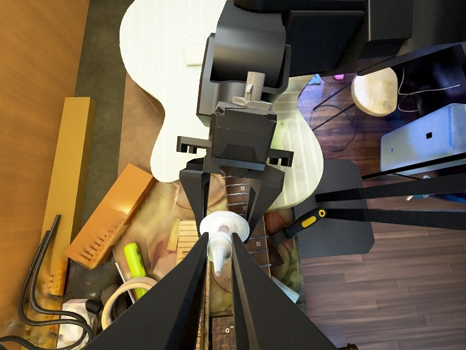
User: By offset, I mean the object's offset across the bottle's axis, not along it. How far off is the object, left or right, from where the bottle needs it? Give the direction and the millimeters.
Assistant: 2.5 mm left

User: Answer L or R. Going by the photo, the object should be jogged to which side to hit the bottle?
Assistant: R

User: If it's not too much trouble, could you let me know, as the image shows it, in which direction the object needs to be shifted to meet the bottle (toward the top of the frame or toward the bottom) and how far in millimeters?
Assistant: Toward the top of the frame, 6.0 mm

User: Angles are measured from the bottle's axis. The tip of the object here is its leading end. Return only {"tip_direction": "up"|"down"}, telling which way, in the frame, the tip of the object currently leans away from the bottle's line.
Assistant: {"tip_direction": "up"}

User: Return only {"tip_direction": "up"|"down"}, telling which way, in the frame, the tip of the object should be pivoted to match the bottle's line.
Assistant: {"tip_direction": "down"}

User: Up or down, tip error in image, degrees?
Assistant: Up 8°
